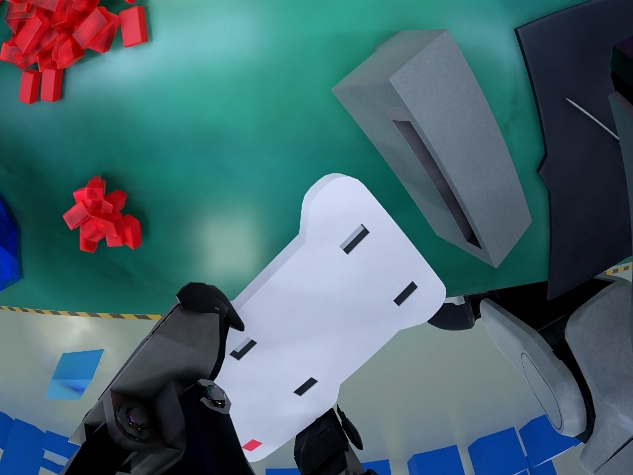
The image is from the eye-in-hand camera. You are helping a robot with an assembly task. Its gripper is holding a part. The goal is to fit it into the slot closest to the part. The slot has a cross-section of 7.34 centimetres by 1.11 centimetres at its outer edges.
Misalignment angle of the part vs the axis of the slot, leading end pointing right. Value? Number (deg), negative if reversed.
0
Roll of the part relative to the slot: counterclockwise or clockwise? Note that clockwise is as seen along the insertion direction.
Counterclockwise
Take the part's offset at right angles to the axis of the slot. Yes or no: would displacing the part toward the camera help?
No
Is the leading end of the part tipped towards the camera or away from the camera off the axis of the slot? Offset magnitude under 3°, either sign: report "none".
none
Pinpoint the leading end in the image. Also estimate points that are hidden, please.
(403,236)
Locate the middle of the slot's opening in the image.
(445,191)
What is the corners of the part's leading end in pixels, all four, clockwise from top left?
(343,170), (354,173), (448,290), (435,281)
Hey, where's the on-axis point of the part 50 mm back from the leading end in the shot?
(306,332)
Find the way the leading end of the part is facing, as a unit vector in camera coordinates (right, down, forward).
[0.70, -0.71, -0.03]
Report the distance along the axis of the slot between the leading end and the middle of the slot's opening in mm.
28 mm
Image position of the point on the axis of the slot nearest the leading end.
(400,240)
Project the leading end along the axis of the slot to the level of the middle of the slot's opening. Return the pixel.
(451,184)
